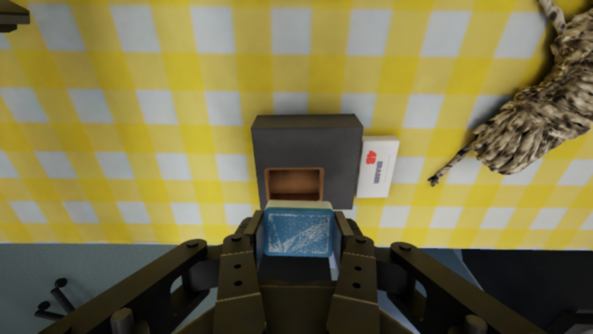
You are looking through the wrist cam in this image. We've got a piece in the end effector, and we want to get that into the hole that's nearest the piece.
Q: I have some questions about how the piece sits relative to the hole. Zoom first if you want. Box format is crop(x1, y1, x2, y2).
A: crop(220, 120, 360, 260)
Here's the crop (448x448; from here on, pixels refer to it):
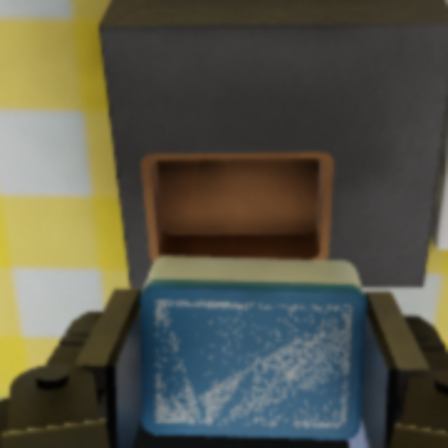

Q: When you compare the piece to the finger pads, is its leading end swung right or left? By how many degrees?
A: 0 degrees

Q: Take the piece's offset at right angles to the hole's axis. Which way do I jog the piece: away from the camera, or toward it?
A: toward

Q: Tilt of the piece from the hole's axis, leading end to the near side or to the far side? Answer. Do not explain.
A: far side
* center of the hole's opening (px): (238, 211)
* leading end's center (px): (252, 322)
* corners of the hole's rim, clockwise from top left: (150, 160), (324, 158), (319, 259), (159, 260)
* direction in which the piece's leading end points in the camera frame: [0.02, -0.20, 0.98]
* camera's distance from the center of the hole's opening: 19.4 cm
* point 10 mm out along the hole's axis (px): (237, 234)
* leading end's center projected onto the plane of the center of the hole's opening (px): (252, 217)
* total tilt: 19 degrees
